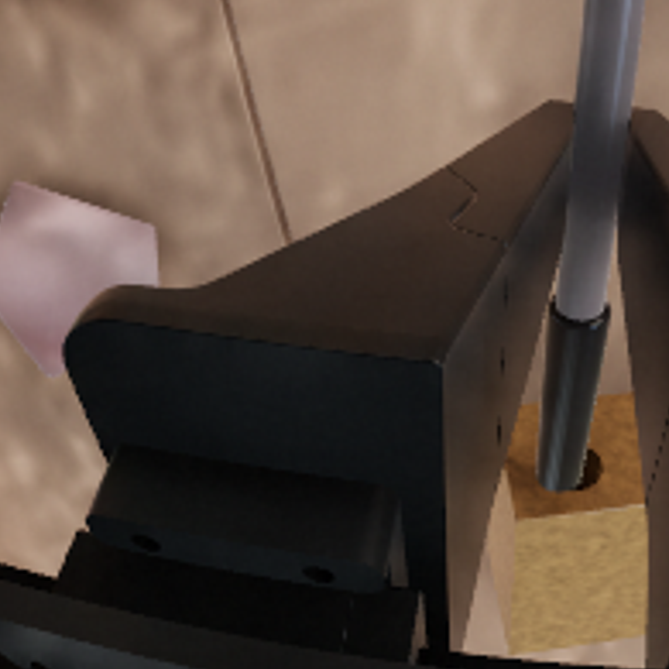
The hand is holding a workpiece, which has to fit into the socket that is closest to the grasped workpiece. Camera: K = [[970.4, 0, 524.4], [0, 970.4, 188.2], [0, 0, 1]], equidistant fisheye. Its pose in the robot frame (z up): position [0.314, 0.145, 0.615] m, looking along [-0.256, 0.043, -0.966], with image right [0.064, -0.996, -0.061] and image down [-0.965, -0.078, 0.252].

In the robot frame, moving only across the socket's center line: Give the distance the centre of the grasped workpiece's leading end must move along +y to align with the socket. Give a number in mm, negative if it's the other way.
-2.4
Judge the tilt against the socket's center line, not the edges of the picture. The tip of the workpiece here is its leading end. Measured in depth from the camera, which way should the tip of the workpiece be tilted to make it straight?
Toward the camera
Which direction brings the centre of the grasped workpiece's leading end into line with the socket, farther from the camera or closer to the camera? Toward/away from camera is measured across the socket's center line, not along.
Farther
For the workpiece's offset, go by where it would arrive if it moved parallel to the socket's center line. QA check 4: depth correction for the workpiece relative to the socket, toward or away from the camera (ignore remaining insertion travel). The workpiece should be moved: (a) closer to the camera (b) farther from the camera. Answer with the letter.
b
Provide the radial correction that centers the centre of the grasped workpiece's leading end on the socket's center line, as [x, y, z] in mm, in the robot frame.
[2.3, -2.4, -6.5]
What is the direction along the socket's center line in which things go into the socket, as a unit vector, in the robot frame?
[-0.94, 0.00, -0.33]
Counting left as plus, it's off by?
2.2 mm
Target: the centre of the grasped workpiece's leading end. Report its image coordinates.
(557, 479)
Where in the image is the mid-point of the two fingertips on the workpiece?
(605, 127)
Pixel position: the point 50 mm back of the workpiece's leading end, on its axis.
(584, 270)
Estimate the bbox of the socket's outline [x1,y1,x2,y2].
[538, 442, 603, 491]
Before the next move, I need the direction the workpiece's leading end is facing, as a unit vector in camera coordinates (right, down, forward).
[-0.05, 0.81, 0.58]
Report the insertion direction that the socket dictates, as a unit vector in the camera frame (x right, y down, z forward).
[-0.04, 0.83, 0.56]
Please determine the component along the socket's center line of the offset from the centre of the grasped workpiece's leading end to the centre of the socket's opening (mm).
4.4 mm
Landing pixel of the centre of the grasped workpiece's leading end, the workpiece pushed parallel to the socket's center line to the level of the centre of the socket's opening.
(556, 493)
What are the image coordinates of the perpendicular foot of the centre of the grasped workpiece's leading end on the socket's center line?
(572, 451)
